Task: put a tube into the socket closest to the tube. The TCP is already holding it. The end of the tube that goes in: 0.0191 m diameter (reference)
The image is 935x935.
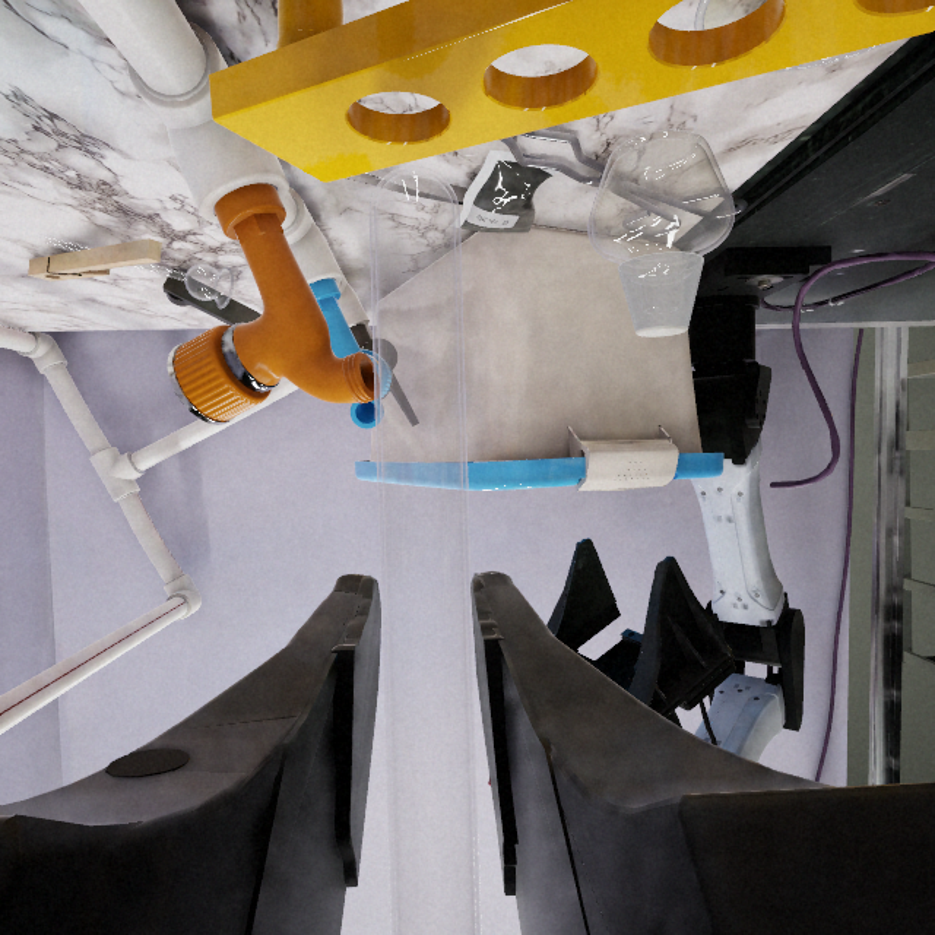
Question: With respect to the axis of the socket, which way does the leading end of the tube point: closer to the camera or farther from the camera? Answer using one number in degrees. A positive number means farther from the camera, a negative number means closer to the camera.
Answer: +1
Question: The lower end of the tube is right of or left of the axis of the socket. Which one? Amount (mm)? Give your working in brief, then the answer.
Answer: Leading end at (413, 169), socket at (399, 120)
Gap along the axis ≈ 10.5 mm
Pushed straight in, it lands at (411, 120)
Its miss has a component of 12.9 px right
Scale that way ≈ 4.67 px/mm
Offset = 12.9 / 4.67 = 2.8 mm
Answer: 2.8 mm right
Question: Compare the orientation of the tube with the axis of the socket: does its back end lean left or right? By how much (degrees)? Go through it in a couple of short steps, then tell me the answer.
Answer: Leading end at (413, 169)
50 mm back along its center line: (420, 401)
If it were straight, that would be at (420, 402)
The difference has a component of 0.2 px right
At about 4.63 px/mm, that's 0.2 / 4.63 = 0.0 mm
Its back end leans asin(0.0 / 50) = 0° that way
Answer: 0°
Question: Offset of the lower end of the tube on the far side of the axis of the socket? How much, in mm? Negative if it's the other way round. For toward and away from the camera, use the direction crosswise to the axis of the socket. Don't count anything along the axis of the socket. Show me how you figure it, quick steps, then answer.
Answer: Leading end at (413, 169), socket at (399, 120)
Gap along the axis ≈ 10.5 mm
Pushed straight in, it lands at (411, 120)
Its miss has a component of 0.1 px farther from the camera
Scale that way ≈ 2.32 px/mm
Offset = 0.1 / 2.32 = 0.0 mm
Answer: 0.0
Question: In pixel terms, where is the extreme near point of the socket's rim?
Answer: (397, 92)
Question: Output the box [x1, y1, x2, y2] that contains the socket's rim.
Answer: [346, 92, 449, 143]
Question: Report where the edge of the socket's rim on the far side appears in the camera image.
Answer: (400, 144)
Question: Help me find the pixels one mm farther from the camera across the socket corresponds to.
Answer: 2.3
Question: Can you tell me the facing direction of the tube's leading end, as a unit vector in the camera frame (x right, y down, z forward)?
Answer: [-0.03, -1.00, -0.01]
